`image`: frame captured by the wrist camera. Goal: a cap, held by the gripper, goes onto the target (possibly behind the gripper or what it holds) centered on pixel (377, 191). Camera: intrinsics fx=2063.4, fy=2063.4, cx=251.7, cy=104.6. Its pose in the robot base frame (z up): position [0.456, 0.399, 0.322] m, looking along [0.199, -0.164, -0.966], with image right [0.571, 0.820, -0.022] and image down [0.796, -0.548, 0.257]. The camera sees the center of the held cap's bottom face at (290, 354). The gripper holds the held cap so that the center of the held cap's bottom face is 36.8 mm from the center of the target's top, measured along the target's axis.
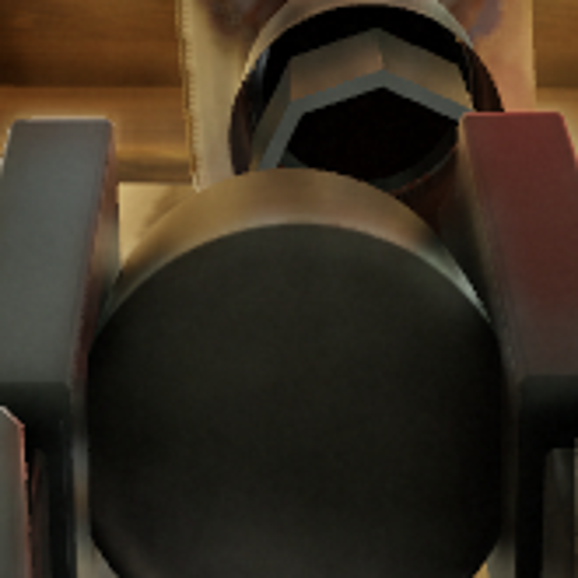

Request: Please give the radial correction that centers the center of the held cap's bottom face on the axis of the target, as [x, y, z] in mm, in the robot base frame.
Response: [3.9, 6.1, 0.0]

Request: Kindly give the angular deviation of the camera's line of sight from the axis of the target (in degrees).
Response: 17

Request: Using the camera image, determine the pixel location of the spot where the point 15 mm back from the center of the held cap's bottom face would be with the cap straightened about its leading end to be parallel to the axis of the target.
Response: (290, 446)

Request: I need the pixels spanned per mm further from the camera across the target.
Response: 11.2

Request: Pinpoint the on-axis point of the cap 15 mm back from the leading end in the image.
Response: (293, 423)

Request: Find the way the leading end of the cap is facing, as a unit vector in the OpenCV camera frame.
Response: [0.01, -0.16, 0.99]

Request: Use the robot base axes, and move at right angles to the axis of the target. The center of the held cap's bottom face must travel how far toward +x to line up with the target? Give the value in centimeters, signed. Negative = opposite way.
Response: 0.4

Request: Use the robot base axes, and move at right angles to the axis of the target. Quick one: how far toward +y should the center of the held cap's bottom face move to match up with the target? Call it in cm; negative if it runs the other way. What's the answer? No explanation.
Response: 0.6

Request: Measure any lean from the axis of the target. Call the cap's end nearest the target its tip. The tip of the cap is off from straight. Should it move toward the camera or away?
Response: toward

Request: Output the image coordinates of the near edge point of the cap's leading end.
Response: (278, 167)

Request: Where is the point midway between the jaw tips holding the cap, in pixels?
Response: (289, 242)

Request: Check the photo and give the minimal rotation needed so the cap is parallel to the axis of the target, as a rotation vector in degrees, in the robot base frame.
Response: [4, 4, 0]

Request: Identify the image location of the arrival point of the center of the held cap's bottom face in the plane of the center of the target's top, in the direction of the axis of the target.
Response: (292, 194)

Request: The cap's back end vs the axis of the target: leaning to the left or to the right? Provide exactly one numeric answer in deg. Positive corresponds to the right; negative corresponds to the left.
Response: 1

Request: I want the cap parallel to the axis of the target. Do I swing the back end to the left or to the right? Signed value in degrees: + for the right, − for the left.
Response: -1
